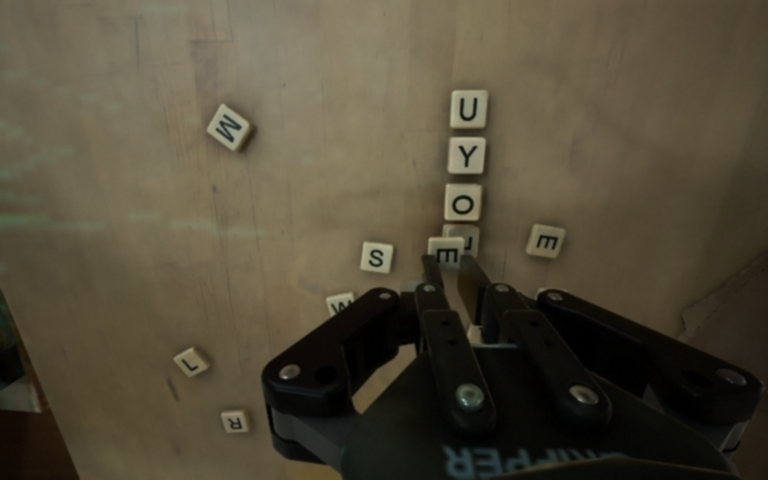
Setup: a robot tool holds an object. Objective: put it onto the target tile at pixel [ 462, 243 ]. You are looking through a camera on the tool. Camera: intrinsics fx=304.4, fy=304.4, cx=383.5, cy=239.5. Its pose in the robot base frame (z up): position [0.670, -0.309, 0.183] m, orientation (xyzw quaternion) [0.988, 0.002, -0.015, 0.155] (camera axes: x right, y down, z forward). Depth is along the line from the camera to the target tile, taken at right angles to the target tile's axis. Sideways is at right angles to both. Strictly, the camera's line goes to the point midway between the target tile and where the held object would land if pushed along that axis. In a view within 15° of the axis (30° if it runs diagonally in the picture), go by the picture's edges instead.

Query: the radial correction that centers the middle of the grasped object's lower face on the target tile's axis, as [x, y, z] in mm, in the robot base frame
[12.6, 0.9, 0.0]

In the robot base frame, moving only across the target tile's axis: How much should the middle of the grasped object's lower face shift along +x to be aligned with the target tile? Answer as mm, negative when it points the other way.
13

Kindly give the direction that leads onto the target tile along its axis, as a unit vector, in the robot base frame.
[0.00, 0.00, -1.00]
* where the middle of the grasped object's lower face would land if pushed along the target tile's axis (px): (441, 244)
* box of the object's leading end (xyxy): [427, 236, 463, 269]

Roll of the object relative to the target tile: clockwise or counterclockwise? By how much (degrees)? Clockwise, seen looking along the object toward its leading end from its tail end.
counterclockwise, 1°

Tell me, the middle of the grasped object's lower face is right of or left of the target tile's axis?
left

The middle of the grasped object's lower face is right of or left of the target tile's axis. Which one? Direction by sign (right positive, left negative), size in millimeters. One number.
-11
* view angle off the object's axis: 22°
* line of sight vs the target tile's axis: 22°
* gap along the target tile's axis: 14 mm
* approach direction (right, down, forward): [0.03, -0.31, 0.95]
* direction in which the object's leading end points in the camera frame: [0.00, -0.29, 0.96]
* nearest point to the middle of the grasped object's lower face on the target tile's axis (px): (468, 251)
